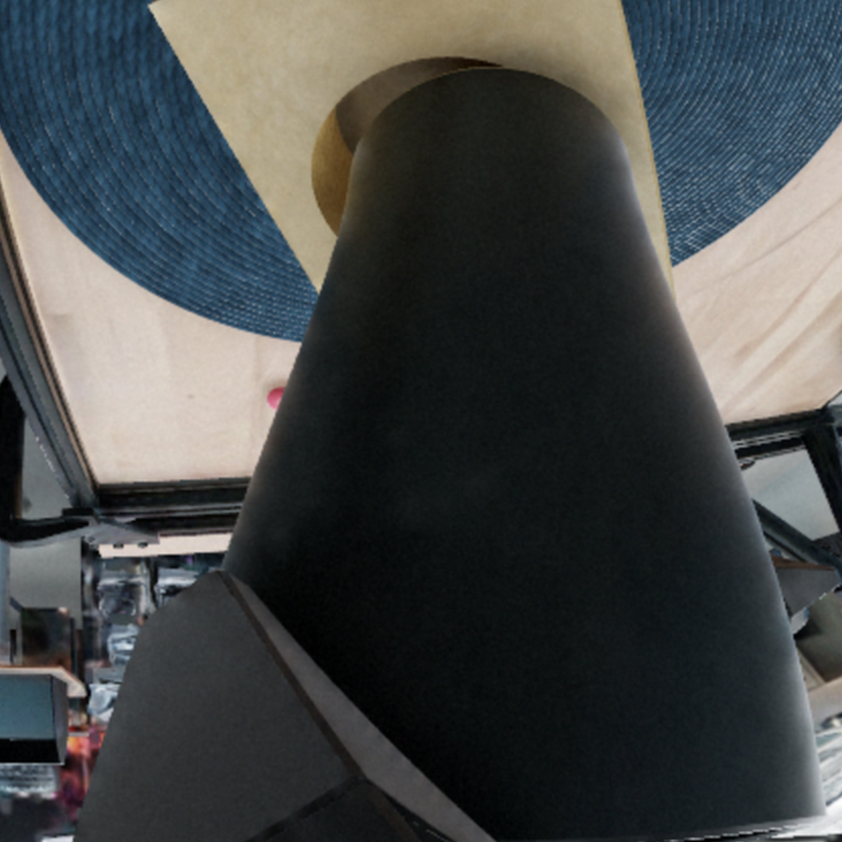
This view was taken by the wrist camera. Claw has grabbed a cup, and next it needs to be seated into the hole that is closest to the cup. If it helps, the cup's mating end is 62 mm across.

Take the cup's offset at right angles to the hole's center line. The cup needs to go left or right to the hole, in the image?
Left

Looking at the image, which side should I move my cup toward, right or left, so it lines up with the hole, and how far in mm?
Left, 9.0 mm

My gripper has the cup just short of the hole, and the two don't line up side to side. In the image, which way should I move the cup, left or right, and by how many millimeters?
Left, 9.0 mm
